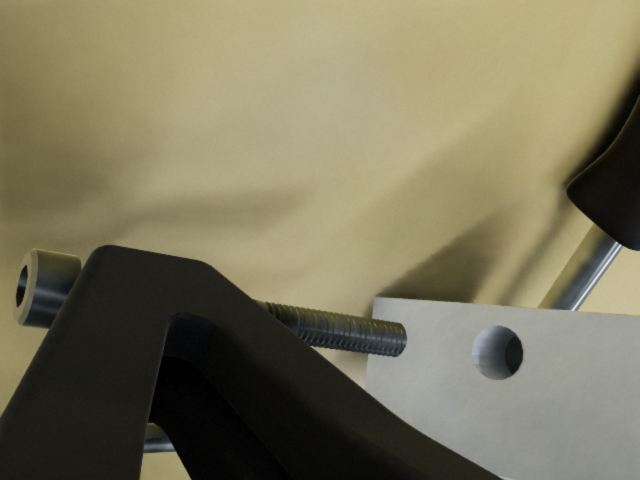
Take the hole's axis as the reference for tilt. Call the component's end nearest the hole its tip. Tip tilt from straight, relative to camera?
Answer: 19° toward the camera.

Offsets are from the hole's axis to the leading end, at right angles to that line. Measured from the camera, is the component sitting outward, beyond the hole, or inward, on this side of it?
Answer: Outward

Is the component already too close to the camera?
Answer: No

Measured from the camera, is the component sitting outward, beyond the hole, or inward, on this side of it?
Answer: Outward
